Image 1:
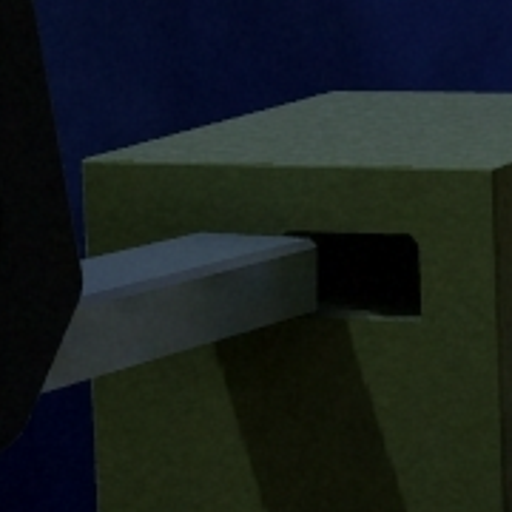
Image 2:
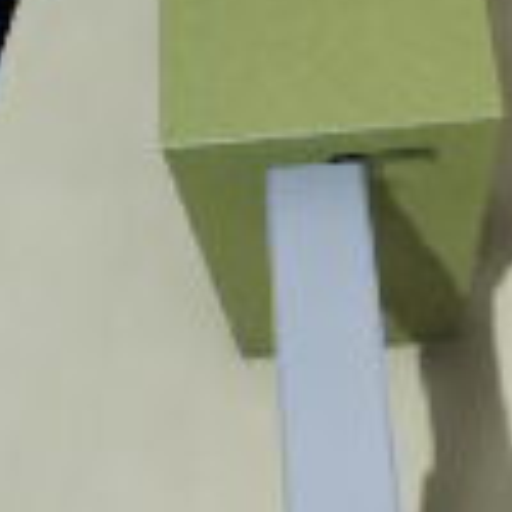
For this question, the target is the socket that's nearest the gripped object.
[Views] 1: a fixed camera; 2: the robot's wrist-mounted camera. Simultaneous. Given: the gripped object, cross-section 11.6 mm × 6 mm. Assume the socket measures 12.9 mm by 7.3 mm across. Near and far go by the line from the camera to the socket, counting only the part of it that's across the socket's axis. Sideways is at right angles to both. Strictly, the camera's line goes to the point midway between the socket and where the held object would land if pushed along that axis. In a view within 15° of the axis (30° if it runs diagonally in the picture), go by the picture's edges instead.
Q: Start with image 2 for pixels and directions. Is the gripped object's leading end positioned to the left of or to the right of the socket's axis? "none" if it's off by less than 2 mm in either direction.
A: left
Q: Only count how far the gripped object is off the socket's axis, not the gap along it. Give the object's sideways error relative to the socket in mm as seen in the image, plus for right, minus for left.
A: -8.3 mm
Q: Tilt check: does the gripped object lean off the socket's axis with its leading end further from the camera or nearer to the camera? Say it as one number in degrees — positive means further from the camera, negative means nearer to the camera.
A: 3
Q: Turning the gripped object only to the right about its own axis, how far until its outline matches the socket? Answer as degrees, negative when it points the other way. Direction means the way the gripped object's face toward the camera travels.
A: -1
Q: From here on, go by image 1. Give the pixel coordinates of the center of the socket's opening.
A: (349, 275)
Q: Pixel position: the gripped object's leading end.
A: (254, 270)
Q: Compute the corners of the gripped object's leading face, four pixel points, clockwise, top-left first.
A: (193, 232), (317, 238), (317, 310), (193, 302)
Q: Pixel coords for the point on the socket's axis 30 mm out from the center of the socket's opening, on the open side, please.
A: (183, 341)
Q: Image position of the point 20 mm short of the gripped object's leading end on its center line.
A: (141, 300)
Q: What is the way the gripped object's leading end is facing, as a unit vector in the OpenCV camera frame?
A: [0.38, -0.06, 0.92]
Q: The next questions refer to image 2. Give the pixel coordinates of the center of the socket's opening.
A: (384, 165)
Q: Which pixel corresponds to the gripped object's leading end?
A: (315, 177)
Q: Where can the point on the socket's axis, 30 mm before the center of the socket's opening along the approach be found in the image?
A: (412, 413)
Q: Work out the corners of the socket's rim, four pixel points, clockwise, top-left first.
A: (328, 156), (439, 145), (437, 174), (331, 184)
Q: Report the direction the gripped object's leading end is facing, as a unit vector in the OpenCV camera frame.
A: [-0.07, -0.88, 0.47]
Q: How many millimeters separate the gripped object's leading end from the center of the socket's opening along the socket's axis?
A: 1.0 mm
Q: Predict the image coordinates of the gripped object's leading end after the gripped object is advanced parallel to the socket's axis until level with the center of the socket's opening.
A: (314, 170)
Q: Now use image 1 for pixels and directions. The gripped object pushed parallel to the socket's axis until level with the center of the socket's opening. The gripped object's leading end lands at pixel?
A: (259, 269)
